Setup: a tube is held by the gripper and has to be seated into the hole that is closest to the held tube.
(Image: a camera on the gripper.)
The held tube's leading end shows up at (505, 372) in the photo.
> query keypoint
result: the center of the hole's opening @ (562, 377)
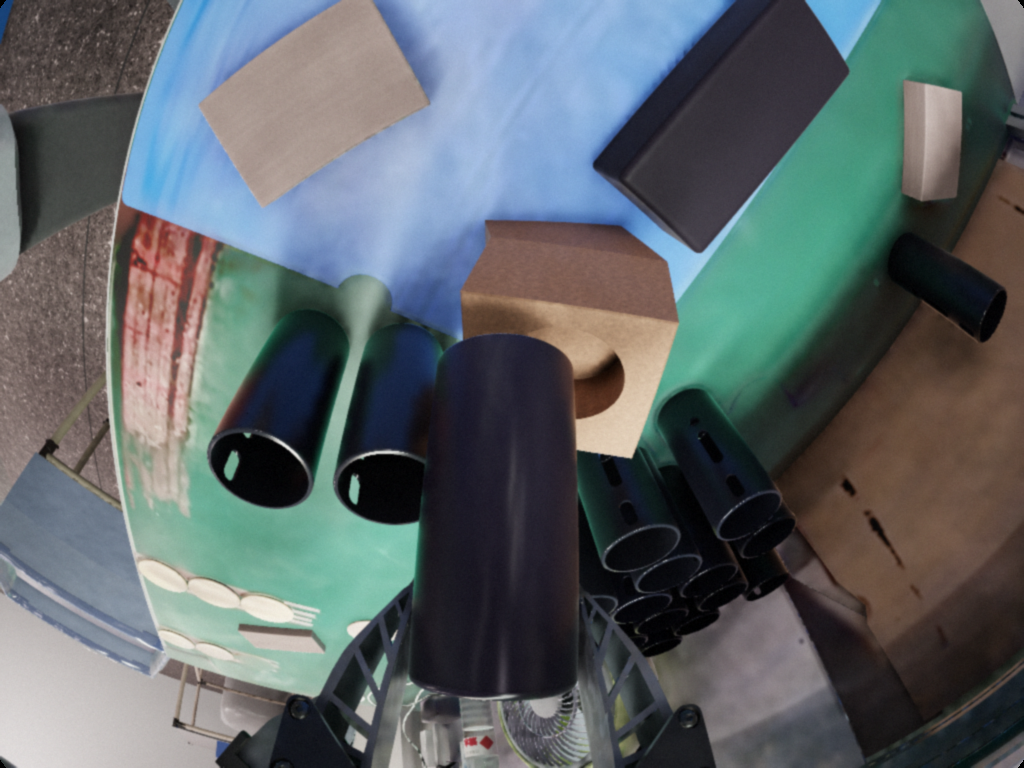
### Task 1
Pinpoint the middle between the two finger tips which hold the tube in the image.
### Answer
(496, 565)
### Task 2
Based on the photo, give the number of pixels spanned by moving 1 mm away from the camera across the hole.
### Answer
1.7
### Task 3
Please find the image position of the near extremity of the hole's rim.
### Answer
(577, 329)
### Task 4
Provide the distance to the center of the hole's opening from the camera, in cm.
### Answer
18.7 cm
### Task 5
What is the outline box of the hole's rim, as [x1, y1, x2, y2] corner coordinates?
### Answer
[502, 327, 624, 419]
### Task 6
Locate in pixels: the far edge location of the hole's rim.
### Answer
(550, 417)
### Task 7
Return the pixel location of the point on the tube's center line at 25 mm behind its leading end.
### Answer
(502, 432)
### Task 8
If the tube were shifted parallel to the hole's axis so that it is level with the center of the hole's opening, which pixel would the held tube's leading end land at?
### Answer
(513, 345)
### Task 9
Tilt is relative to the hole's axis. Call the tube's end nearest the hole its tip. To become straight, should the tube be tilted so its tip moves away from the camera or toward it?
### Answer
It should be tilted so its tip moves away from the camera.
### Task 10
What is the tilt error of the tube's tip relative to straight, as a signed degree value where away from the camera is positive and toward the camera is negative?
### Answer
-16°
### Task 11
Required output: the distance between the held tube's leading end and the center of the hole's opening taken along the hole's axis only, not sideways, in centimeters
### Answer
1.64 cm
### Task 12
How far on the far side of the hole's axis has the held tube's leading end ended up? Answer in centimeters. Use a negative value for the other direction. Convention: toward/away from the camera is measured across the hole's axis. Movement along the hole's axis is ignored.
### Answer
-1.10
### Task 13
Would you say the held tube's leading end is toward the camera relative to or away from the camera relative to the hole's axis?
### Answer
Toward
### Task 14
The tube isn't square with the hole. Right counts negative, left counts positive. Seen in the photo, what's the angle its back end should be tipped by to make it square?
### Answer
11°
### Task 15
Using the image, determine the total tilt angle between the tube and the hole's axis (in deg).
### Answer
19°
